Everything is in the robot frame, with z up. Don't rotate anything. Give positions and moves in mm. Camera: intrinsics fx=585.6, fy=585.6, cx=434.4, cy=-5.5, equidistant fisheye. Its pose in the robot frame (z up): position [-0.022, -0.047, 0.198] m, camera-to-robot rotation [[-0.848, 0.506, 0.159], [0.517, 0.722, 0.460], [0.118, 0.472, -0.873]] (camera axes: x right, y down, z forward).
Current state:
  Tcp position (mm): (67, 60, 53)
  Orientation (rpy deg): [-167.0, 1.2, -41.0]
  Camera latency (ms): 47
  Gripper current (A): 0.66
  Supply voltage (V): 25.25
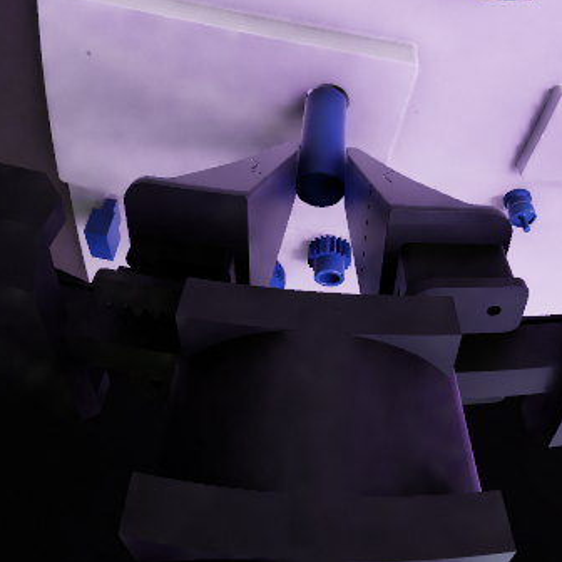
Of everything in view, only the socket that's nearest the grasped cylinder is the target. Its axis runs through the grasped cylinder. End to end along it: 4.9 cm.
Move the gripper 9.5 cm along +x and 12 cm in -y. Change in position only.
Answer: (95, -120, 0)

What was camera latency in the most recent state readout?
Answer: 47 ms

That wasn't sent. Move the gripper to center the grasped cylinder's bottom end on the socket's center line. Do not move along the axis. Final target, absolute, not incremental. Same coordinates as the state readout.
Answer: (67, 61, 53)
